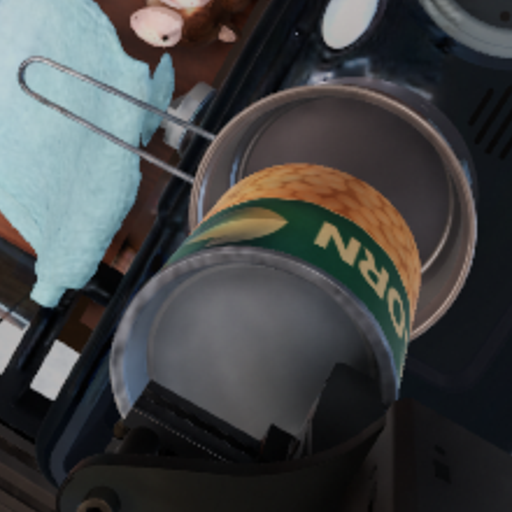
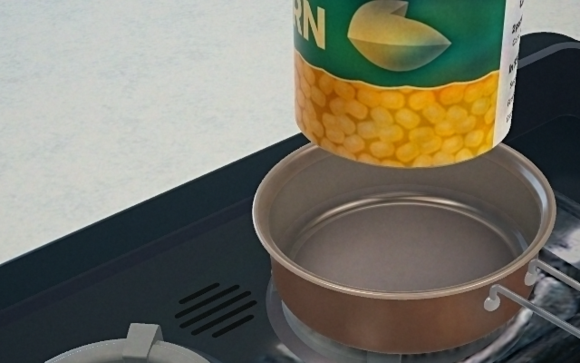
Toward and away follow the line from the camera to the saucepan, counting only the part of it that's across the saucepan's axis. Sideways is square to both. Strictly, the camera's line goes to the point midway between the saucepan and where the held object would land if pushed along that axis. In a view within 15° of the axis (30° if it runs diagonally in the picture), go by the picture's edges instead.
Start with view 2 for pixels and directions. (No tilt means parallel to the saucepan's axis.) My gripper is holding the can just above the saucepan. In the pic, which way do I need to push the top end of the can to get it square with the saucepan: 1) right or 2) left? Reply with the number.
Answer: 2
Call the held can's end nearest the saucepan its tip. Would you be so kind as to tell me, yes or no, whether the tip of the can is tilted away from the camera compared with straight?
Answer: No
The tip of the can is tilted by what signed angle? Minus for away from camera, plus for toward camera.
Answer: +3°
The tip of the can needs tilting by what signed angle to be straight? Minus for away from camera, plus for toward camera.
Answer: -3°
